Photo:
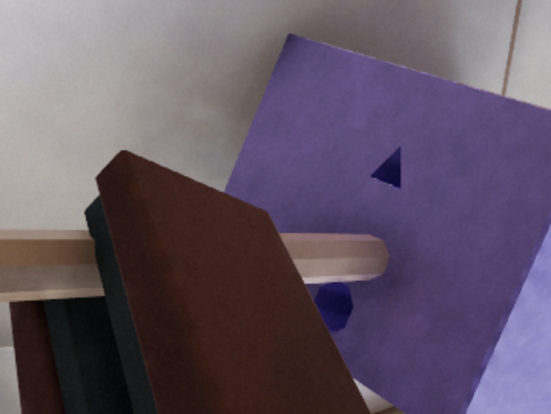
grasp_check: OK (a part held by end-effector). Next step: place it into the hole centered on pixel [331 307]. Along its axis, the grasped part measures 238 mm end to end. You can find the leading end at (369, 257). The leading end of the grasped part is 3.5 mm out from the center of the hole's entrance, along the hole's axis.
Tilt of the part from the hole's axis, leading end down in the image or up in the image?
Up
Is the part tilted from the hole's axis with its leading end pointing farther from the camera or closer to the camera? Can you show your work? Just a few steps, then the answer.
If it were straight, the part would be seen about 43° from end-on
It's seen about 27° from end-on
Its back end leans 43 - 27 = 16° closer to the camera, so its leading end points farther from the camera
Answer: Farther
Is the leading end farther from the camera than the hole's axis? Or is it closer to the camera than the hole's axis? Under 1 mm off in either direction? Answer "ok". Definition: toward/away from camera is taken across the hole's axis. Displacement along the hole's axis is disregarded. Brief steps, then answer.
Leading end at (369, 257), hole at (331, 307)
Gap along the axis ≈ 3.5 mm
Pushed straight in, it lands at (384, 261)
Its miss has a component of 38.3 px closer to the camera
Scale that way ≈ 4.78 px/mm
Offset = 38.3 / 4.78 = 8.0 mm
Answer: Closer
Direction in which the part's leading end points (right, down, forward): [0.53, 0.00, 0.85]
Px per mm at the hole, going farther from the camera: 4.6
